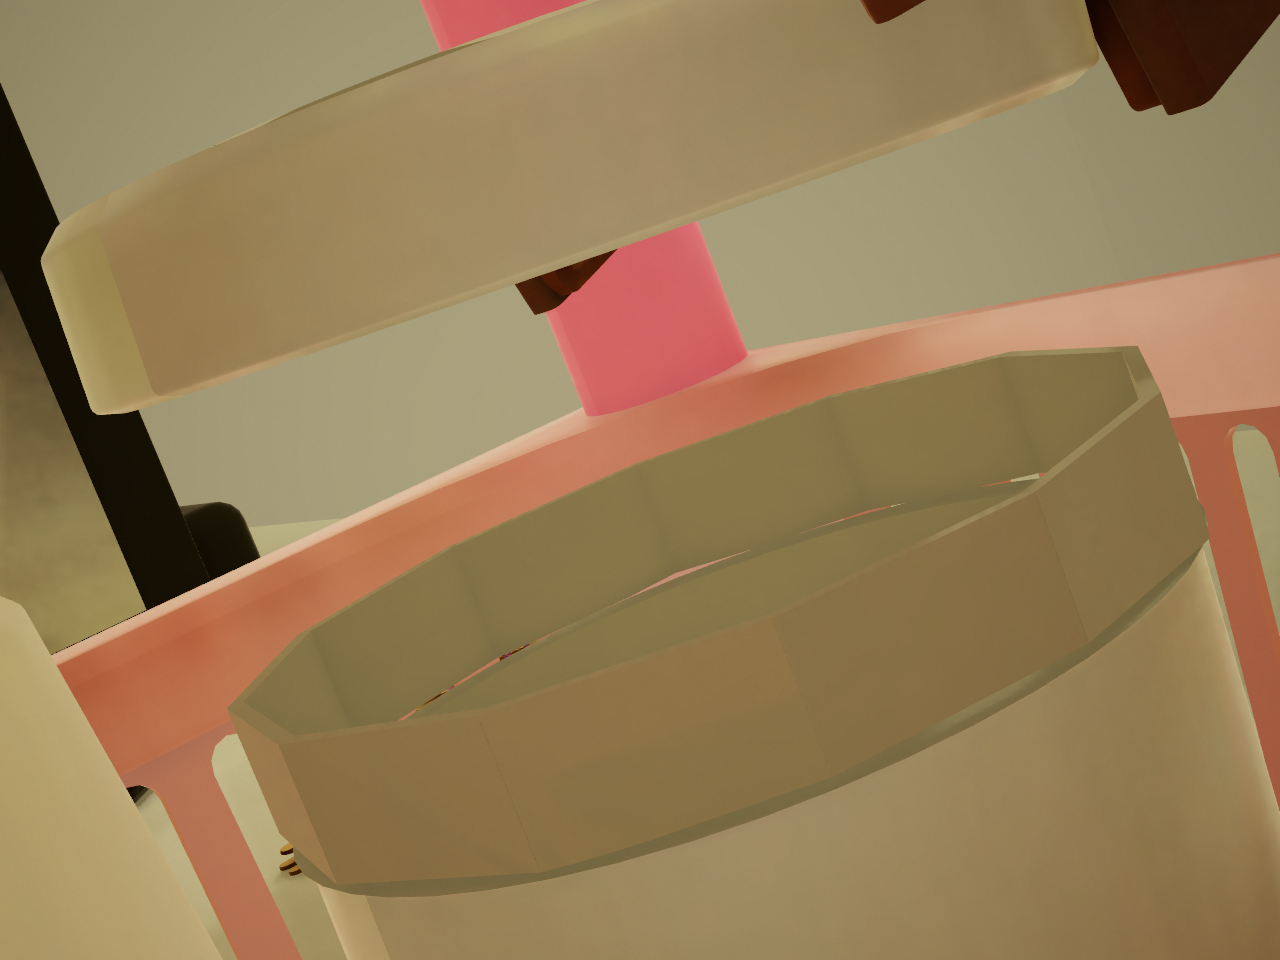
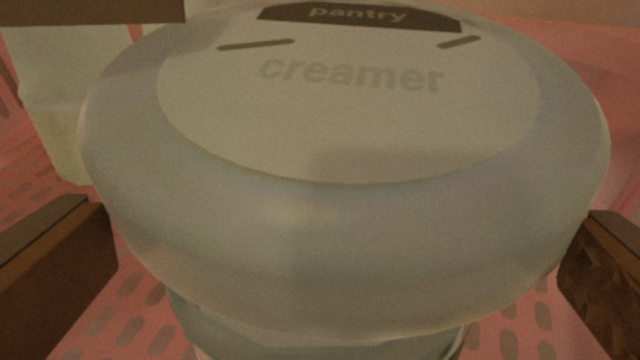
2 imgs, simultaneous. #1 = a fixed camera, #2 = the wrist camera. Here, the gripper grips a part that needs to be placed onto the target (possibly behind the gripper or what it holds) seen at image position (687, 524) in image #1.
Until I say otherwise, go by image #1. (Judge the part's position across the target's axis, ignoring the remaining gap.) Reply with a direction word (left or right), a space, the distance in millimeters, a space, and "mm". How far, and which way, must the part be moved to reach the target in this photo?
left 1 mm
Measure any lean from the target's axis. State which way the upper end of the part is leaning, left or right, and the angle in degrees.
Right, 2 degrees
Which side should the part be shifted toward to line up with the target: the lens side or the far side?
the lens side
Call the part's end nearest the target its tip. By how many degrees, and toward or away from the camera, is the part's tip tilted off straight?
3 degrees, toward the camera.
